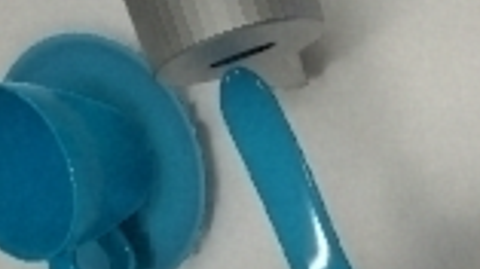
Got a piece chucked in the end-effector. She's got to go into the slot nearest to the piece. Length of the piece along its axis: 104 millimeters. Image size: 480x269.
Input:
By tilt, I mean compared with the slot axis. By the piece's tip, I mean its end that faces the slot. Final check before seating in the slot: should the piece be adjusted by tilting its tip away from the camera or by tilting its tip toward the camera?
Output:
It should be adjusted by tilting its tip 6° toward the camera.
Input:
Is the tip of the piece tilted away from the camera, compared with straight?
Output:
Yes
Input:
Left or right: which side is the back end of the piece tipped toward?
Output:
Right
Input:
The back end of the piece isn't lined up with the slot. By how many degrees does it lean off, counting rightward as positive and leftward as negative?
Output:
+5°
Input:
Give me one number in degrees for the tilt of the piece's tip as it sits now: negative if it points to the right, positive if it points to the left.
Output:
+5°
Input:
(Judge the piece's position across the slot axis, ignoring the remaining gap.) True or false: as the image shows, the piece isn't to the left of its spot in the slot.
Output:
False
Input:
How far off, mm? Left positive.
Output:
3 mm
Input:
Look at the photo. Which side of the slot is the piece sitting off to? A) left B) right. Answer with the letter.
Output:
A
